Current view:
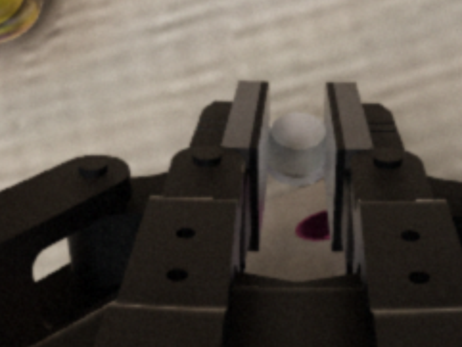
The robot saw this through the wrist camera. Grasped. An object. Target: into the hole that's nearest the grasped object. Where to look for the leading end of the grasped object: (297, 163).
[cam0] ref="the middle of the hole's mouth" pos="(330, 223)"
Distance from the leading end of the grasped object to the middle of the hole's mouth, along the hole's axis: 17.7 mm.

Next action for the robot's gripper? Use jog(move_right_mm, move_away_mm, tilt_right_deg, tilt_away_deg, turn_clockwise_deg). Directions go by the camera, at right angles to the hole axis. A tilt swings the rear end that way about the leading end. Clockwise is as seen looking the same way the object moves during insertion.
jog(4.1, 2.0, -11, 27, 0)
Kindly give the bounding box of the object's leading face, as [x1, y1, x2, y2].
[265, 142, 328, 186]
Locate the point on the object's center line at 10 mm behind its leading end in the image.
(297, 132)
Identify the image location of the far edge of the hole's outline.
(326, 210)
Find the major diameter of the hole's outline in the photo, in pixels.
64 px
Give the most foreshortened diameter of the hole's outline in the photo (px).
27 px
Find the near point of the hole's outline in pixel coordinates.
(334, 237)
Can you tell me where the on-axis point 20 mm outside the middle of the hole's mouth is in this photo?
(311, 147)
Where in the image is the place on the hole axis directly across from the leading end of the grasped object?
(313, 156)
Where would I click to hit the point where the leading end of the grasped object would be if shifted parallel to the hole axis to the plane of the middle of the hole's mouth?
(314, 231)
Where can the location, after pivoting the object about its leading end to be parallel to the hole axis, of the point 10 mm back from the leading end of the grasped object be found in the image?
(286, 123)
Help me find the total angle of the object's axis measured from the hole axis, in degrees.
29°
